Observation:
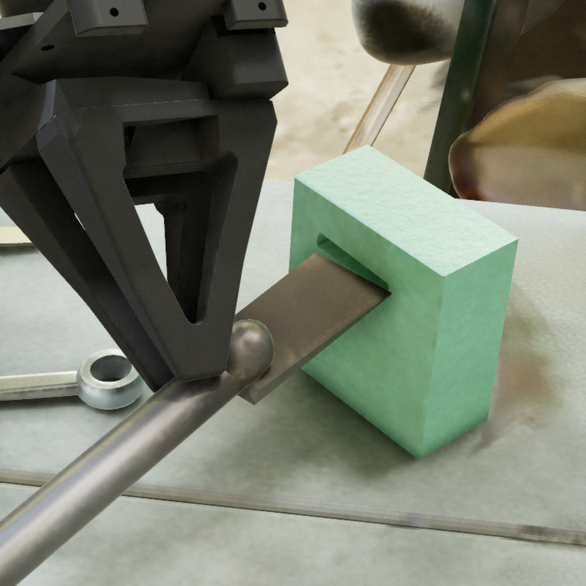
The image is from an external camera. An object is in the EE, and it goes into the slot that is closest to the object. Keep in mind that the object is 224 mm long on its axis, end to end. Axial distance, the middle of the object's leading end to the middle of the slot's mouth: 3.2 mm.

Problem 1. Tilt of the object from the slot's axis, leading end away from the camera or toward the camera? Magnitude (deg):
away, 1 deg
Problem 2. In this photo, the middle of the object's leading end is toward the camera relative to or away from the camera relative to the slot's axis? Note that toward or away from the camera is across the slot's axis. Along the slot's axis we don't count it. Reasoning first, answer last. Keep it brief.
Leading end at (352, 273), slot at (352, 262)
Gap along the axis ≈ 3.2 mm
Pushed straight in, it lands at (360, 269)
Its miss has a component of 4.4 px toward the camera
Scale that way ≈ 1.86 px/mm
Offset = 4.4 / 1.86 = 2.4 mm
Answer: toward
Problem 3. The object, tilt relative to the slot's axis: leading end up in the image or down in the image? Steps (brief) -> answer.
Leading end at (352, 273)
50 mm back along its center line: (247, 361)
If it were straight, that would be at (229, 333)
The difference has a component of 32.8 px down in the image
At about 3.38 px/mm, that's 32.8 / 3.38 = 9.7 mm
Its tail end leans asin(9.7 / 50) = 11° that way, so its leading end points up in the image
Answer: up
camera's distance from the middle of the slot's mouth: 48.6 cm
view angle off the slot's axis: 54 deg
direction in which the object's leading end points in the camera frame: [0.65, -0.53, 0.55]
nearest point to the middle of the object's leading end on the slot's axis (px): (344, 266)
